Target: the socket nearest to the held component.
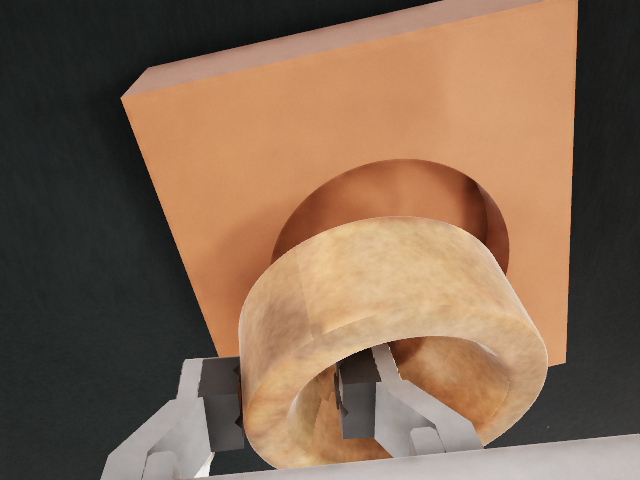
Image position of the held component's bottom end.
[371, 317]
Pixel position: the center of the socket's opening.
[391, 274]
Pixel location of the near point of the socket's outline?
[353, 168]
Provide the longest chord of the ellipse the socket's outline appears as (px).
245
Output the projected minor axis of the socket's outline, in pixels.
202
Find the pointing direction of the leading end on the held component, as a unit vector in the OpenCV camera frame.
[-0.16, -0.65, 0.75]
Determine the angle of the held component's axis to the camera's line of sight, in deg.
51
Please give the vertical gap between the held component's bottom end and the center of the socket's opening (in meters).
0.0193
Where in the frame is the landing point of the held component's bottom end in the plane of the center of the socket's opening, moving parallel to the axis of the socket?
[360, 282]
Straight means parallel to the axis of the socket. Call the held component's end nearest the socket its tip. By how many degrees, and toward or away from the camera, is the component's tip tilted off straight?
13 degrees, toward the camera.
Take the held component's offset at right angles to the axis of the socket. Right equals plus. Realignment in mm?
10.4 mm
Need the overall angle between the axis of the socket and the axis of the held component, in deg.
13
